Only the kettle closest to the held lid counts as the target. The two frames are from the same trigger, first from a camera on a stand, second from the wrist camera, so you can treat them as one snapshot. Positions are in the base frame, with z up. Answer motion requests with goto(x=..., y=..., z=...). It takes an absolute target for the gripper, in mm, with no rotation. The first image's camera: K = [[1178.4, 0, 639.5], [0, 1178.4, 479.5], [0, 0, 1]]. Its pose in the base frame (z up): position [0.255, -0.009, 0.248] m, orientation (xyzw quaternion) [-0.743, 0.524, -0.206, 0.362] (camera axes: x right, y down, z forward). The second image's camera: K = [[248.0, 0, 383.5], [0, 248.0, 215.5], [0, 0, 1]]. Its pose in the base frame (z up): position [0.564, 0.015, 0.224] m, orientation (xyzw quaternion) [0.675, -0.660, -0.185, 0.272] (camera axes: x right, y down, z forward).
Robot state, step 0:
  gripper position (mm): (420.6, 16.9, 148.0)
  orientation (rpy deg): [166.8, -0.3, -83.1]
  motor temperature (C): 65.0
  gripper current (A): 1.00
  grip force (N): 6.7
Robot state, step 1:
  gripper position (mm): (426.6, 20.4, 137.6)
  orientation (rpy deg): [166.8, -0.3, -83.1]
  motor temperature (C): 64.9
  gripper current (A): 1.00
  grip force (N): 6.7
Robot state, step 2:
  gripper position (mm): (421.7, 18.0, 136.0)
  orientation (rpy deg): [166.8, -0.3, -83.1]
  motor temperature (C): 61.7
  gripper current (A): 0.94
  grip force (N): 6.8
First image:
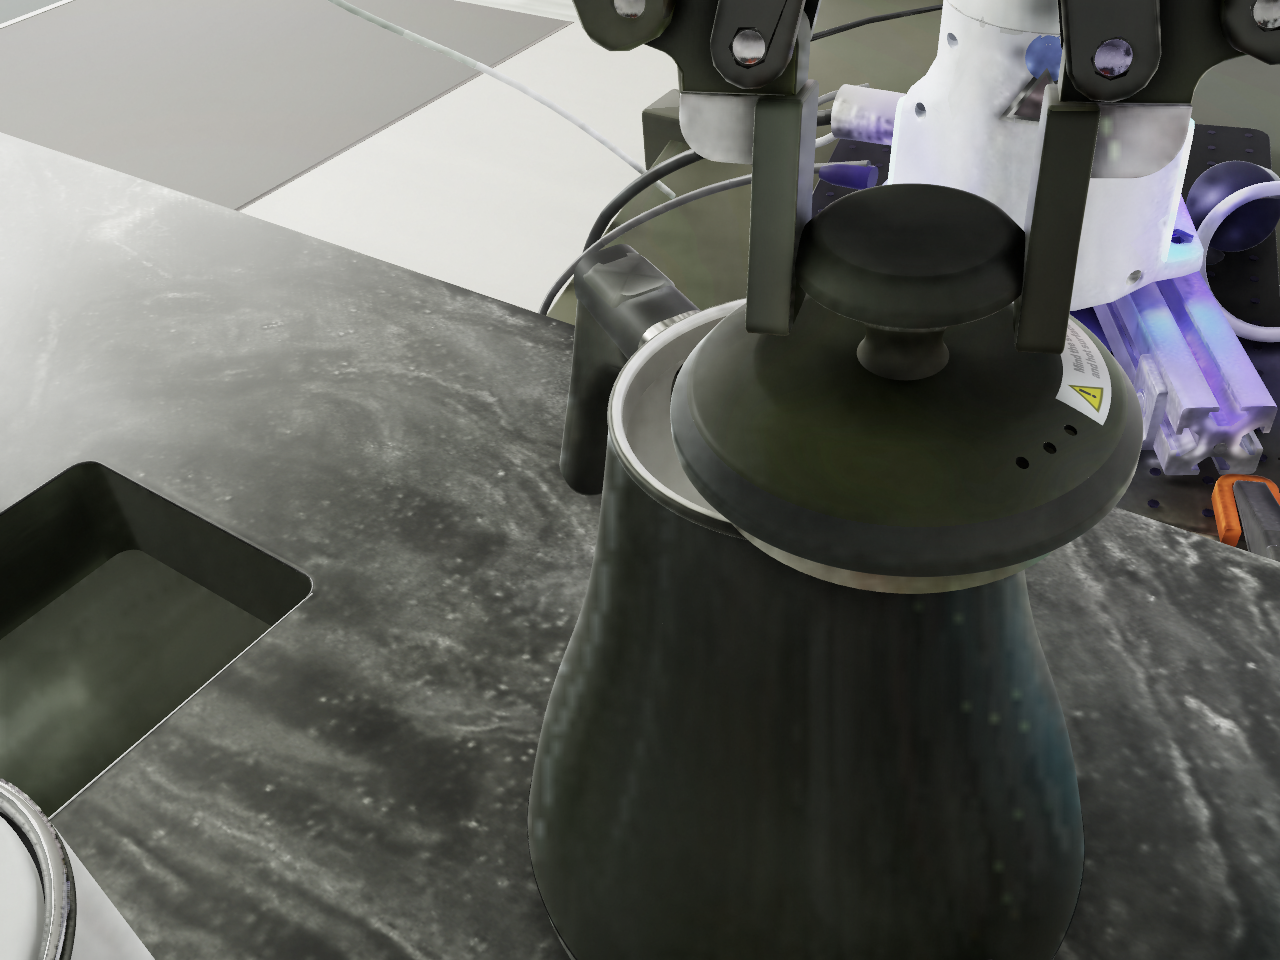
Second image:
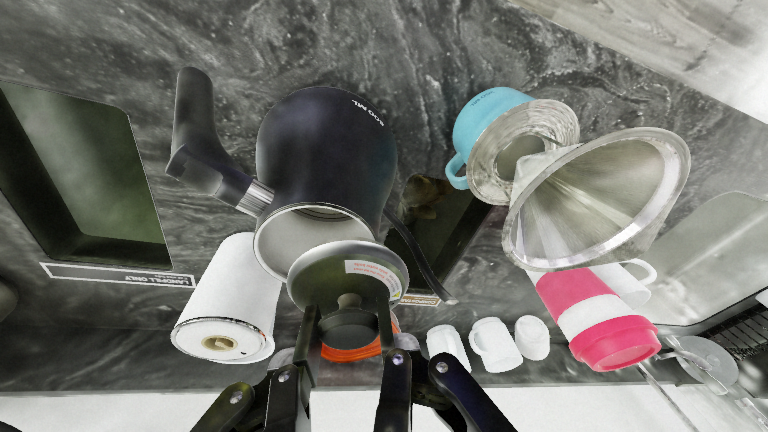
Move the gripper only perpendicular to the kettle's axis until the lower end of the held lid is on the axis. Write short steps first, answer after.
Now at (421.7, 18.0, 136.0)
Move by (16.9, 20.8, 0.0)
x: 421.7 + 16.9 = 438.6
y: 18.0 + 20.8 = 38.8
z: 136.0 + 0.0 = 136.0
So: goto(x=438.6, y=38.8, z=136.0)
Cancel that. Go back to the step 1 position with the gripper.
goto(x=426.6, y=20.4, z=137.6)
